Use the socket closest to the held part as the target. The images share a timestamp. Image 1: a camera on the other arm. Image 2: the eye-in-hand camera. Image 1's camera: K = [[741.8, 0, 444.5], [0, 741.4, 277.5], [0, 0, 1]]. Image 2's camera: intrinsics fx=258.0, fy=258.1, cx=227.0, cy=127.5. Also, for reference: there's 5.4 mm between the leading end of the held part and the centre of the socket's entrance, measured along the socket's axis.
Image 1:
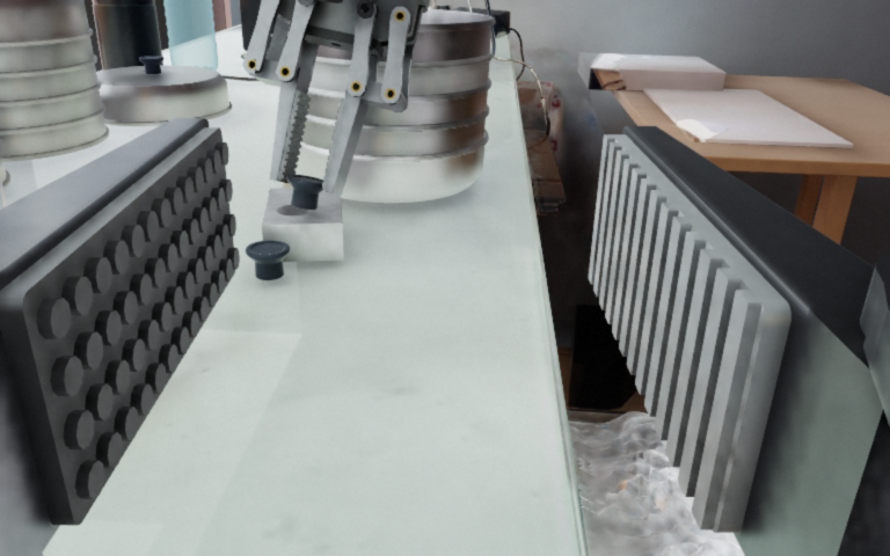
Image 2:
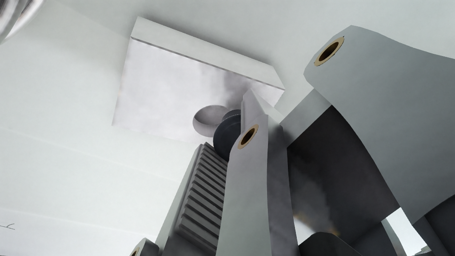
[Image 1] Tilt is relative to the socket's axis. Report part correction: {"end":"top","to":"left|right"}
{"end":"top","to":"left"}
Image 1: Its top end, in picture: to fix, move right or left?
left
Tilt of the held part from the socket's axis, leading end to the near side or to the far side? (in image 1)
near side
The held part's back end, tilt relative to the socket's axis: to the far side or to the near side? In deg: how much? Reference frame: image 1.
8° to the far side
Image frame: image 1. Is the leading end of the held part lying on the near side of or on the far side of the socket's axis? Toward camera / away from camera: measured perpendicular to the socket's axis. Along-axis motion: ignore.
near side
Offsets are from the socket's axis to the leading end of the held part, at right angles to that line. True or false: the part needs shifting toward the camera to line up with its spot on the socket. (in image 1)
False
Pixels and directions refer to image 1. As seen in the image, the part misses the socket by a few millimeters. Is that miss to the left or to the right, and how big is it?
To the right, 6 mm
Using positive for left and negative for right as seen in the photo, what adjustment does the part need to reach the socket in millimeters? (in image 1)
+6 mm
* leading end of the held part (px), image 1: (303, 206)
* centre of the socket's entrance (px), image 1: (294, 210)
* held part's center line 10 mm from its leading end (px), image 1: (306, 190)
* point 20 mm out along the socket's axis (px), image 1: (292, 178)
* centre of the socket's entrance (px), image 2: (213, 121)
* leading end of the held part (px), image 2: (236, 124)
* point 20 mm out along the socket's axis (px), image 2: (218, 150)
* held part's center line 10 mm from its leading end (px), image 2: (239, 133)
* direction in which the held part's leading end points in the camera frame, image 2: [-0.08, -0.46, 0.88]
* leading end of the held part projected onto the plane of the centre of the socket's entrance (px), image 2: (235, 117)
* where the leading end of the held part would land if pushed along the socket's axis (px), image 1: (304, 214)
